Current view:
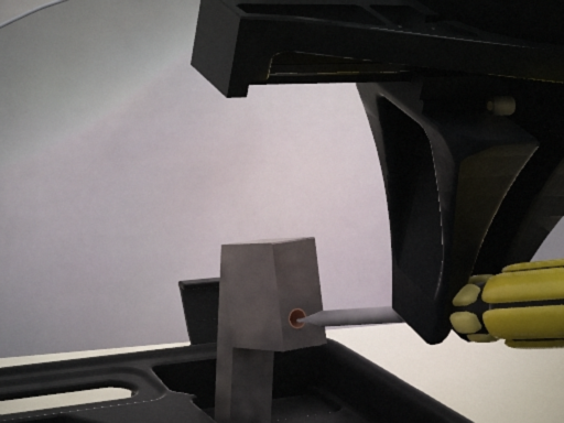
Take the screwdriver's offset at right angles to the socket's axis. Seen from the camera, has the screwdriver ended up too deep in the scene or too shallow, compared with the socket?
Too shallow
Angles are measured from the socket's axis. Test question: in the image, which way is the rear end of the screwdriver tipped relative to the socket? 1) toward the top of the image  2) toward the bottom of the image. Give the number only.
1
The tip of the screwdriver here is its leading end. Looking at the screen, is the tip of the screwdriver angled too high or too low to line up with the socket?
Too low
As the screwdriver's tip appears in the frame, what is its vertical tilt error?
Tip tilted down
